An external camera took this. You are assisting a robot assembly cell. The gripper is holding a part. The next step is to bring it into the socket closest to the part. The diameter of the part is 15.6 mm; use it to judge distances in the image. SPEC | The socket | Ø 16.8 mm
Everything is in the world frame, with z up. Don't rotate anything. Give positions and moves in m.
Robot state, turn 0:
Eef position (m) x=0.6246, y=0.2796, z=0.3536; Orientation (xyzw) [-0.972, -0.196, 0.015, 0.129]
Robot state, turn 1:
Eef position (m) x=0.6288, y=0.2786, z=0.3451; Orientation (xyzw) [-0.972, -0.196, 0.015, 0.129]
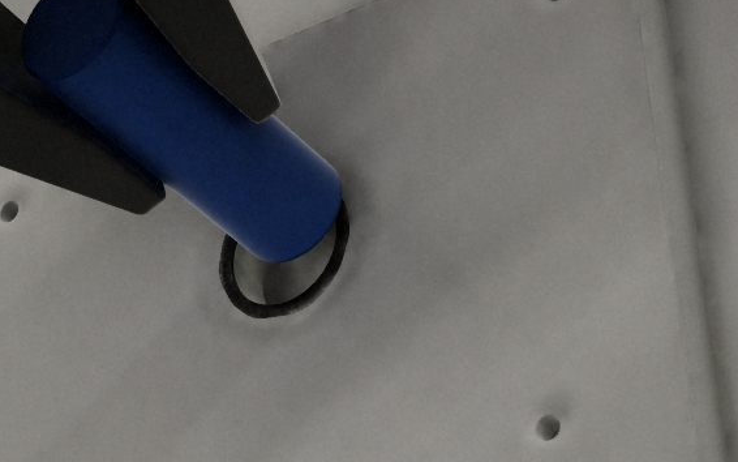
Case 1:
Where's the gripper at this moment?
x=0.6288, y=0.2786, z=0.3451

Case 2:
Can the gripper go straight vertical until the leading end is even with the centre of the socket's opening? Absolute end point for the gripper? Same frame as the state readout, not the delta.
x=0.6288, y=0.2786, z=0.3402

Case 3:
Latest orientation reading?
[-0.972, -0.196, 0.015, 0.129]

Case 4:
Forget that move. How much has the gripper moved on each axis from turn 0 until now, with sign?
x=0.0042, y=-0.0010, z=-0.0085
